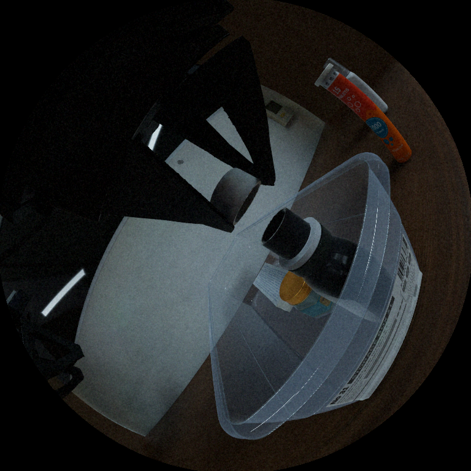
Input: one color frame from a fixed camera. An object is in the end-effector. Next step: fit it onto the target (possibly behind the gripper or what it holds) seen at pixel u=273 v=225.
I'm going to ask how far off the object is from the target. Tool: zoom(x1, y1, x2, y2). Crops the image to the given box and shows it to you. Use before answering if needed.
zoom(190, 150, 310, 270)
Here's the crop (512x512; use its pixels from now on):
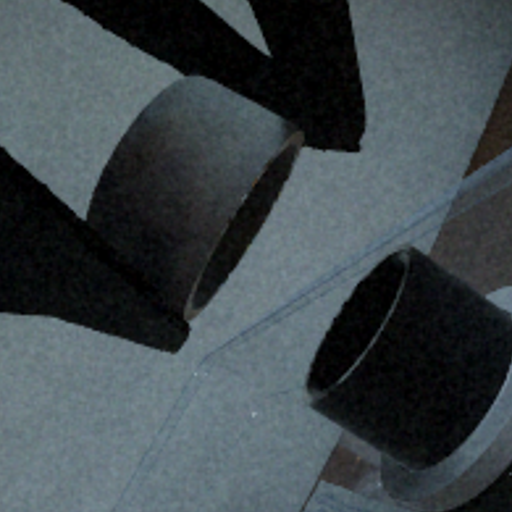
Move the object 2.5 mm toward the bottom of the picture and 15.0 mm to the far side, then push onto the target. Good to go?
No. That move goes the wrong way. Tilt the object's back end 11° to the near side, pivoting on its leading end. Move the object 2.5 mm toward the bottom of the picture and 15.0 mm to the near side. Then guide it straight on.
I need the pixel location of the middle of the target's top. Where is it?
(356, 323)
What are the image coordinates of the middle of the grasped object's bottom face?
(245, 227)
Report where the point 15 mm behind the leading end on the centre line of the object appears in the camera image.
(152, 171)
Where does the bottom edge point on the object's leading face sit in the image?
(186, 323)
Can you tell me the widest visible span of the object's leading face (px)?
227 px
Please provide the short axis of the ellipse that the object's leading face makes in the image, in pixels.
33 px
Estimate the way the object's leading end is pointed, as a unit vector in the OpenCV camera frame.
[0.84, 0.54, -0.10]
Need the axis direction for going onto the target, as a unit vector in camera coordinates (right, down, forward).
[0.85, 0.52, 0.10]
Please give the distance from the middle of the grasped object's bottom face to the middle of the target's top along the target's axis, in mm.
15.7 mm
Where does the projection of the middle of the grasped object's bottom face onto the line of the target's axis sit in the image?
(240, 249)
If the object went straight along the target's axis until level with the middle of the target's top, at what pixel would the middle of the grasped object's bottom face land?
(343, 290)
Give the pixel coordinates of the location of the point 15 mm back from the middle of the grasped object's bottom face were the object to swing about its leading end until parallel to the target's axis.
(149, 168)
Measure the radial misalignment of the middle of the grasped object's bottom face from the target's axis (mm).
15.2 mm
